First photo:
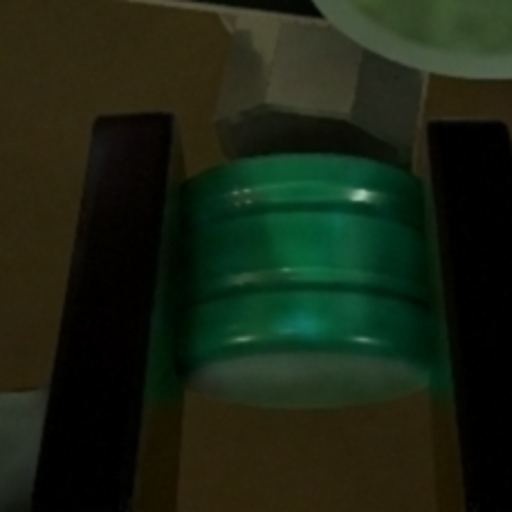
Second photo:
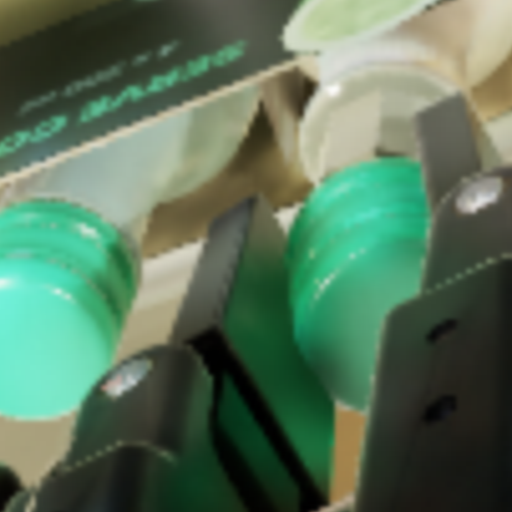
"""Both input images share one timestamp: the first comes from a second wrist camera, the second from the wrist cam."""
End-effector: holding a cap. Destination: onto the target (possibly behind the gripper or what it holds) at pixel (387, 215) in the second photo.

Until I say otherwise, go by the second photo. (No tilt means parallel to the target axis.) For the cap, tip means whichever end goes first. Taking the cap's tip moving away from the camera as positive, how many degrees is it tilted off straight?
4°
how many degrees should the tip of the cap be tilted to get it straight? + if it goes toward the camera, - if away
+4°
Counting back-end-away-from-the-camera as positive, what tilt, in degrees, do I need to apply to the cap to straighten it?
4 degrees
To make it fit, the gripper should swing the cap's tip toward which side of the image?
Right
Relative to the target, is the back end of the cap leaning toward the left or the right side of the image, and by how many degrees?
Toward the right side, 9 degrees
